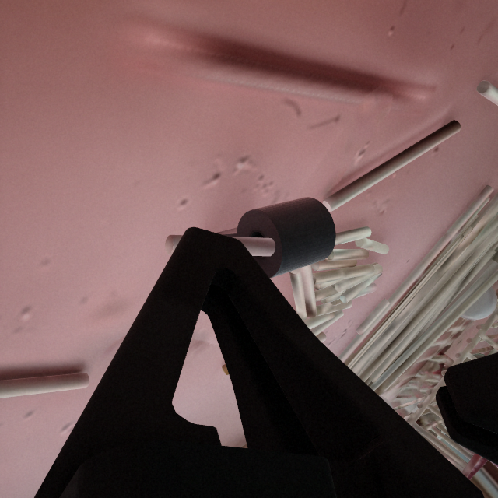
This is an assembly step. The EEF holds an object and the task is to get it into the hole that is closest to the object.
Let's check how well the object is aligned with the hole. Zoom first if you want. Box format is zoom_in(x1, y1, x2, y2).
zoom_in(230, 200, 330, 300)
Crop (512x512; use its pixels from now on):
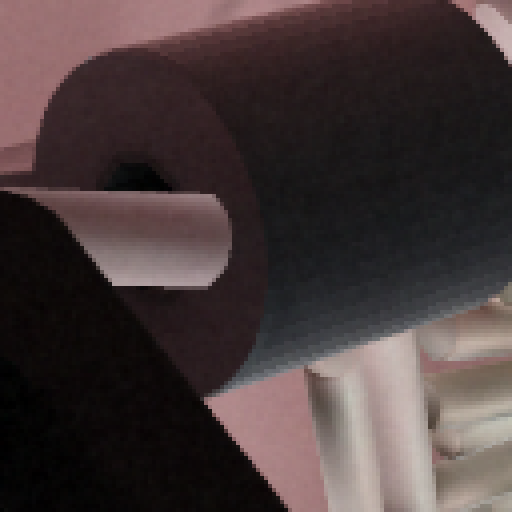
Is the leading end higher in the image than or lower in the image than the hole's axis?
Lower
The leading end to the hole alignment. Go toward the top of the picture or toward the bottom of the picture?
Up
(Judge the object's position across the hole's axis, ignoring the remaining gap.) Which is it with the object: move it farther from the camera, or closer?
Move it farther from the camera, 7.5 mm.
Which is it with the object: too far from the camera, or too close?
Too close to the camera, 7.5 mm.
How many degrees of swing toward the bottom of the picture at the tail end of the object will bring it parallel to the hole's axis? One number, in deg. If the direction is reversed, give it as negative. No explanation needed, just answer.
14
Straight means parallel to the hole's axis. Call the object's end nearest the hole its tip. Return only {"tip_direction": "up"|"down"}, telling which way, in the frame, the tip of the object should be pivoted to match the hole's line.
{"tip_direction": "up"}
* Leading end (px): [207, 240]
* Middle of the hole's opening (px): [144, 228]
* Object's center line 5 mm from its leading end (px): [130, 238]
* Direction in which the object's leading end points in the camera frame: [0.81, 0.02, 0.58]
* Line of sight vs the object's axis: 52°
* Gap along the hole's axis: 2.0 mm
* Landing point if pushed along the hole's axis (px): [236, 231]
